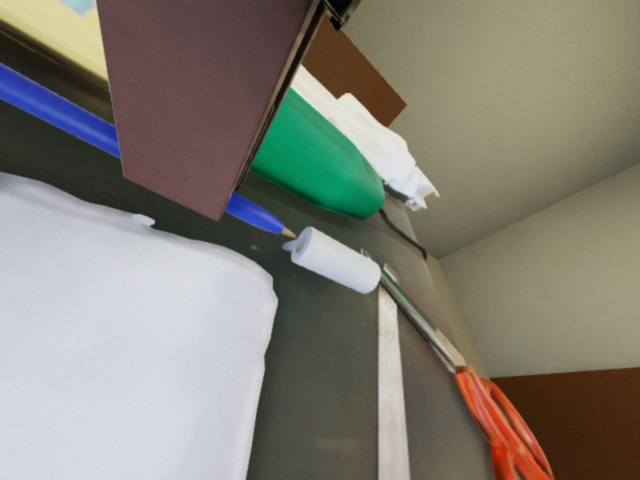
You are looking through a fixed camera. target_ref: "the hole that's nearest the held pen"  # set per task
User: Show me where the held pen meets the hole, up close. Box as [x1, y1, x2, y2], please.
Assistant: [250, 180, 350, 280]
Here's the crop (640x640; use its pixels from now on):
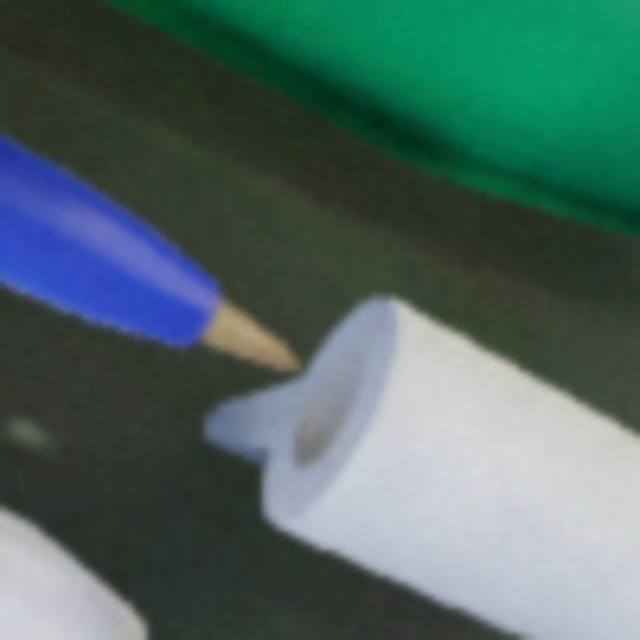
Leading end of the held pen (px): (302, 369)
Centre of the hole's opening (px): (327, 408)
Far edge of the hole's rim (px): (309, 398)
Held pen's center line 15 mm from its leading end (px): (106, 265)
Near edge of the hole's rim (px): (347, 419)
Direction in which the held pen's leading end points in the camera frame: [0.80, 0.44, 0.39]
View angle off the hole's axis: 71 degrees
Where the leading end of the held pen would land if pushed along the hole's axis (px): (322, 379)
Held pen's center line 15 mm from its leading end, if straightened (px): (105, 267)

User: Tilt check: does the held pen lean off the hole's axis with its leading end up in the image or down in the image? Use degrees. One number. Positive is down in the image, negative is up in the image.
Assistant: 1

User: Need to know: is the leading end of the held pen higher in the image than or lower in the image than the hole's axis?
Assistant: Higher

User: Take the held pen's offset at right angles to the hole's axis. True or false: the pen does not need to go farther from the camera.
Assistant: True
